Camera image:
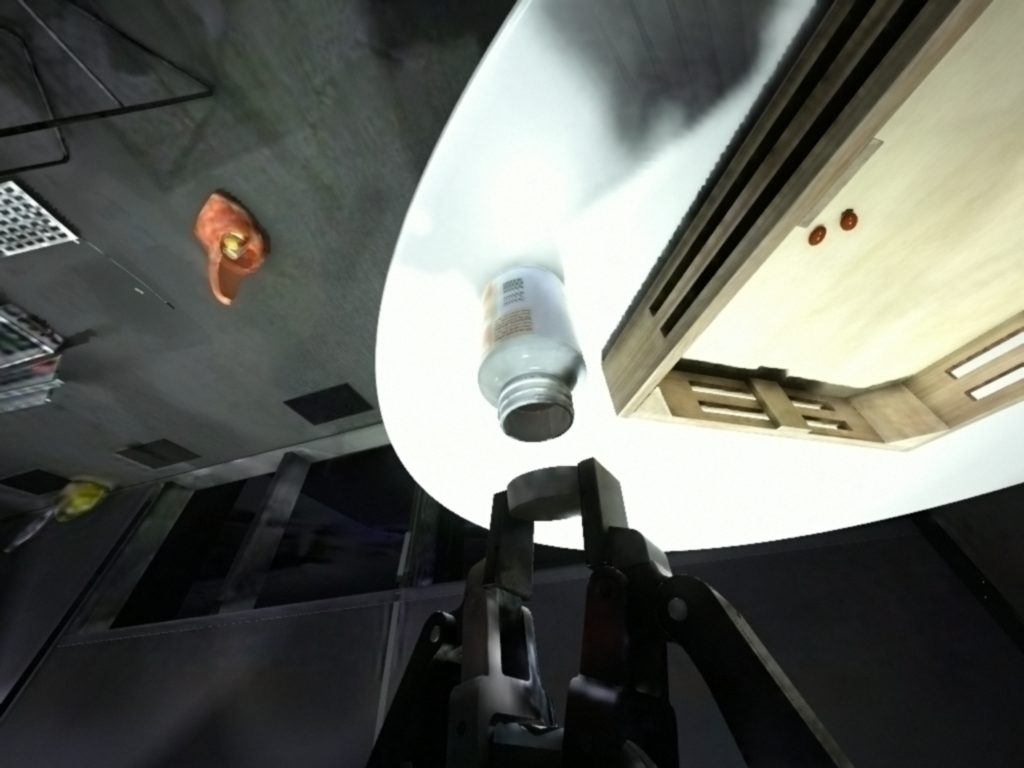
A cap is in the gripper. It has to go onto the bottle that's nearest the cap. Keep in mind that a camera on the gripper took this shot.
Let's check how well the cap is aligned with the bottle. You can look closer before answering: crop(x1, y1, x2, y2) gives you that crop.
crop(450, 310, 650, 510)
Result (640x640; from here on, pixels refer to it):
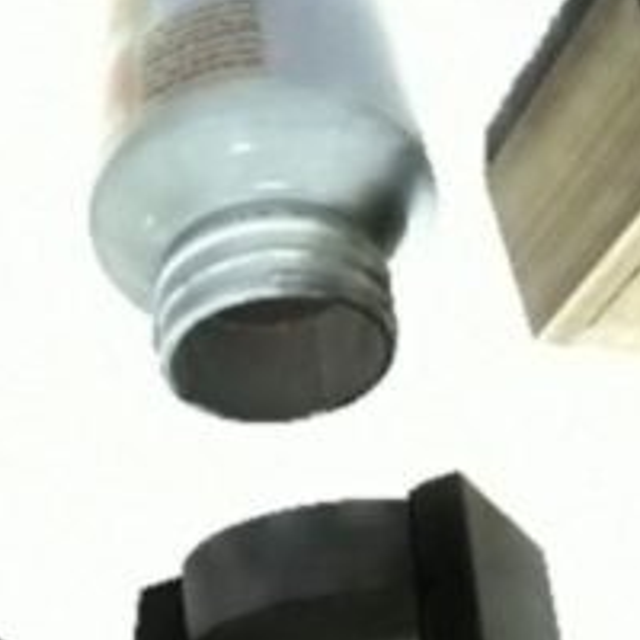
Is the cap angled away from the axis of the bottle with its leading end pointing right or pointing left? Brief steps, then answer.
Leading end at [331, 554]
10 mm back along its center line: [343, 631]
If it were straight, that would be at [340, 629]
The difference has a component of 2.7 px right
At about 7.9 px/mm, that's 2.7 / 7.9 = 0.3 mm
Its tail end leans asin(0.3 / 10) = 2° that way, so its leading end points left
So: Left
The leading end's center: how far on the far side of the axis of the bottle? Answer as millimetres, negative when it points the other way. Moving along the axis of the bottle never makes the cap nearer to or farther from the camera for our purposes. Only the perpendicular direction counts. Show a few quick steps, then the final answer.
Leading end at [331, 554], bottle at [277, 362]
Gap along the axis ≈ 26.8 mm
Pushed straight on, it lands at [309, 384]
Its miss has a component of 25.0 px farther from the camera
Scale that way ≈ 3.77 px/mm
Offset = 25.0 / 3.77 = 6.6 mm
So: 6.6
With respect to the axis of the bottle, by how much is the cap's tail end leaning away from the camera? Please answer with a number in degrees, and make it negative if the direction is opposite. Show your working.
If it were straight, the cap would be seen about 66° from end-on
It's seen about 72° from end-on
Its tail end leans 72 - 66 = 6° farther from the camera, so its leading end points closer to the camera
So: 6
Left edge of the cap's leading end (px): [182, 573]
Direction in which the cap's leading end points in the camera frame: [-0.09, -0.81, 0.57]
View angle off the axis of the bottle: 56°
